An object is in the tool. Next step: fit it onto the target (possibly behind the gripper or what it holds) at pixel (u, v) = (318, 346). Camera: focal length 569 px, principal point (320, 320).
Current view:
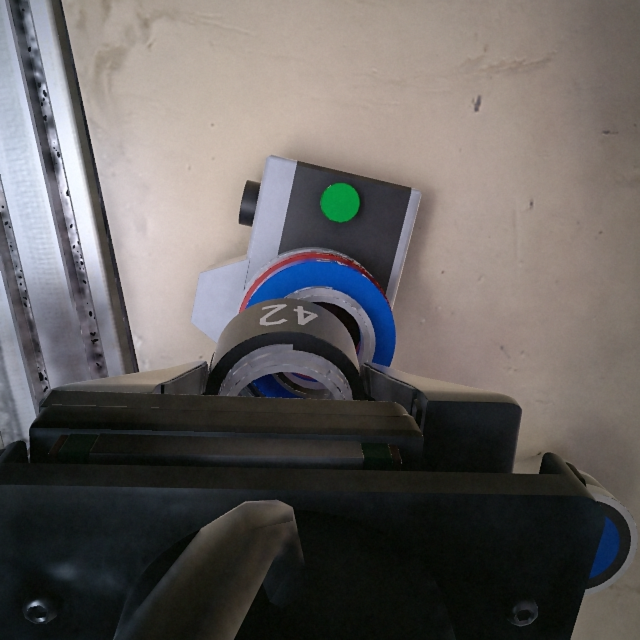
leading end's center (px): (285, 362)
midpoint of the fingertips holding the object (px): (285, 381)
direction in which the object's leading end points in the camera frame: [-0.05, -0.42, 0.91]

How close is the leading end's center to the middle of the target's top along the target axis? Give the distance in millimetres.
Unclear from nearly end-on: roughly 0 to 11 mm. A look from the side would help.

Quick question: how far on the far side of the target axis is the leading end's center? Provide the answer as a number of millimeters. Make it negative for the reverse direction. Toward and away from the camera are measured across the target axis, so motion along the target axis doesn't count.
3.2

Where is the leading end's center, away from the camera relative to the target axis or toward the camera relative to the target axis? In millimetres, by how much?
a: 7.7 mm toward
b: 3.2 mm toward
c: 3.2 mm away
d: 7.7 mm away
c

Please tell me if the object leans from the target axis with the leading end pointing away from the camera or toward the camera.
toward
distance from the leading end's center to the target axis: 12.7 mm
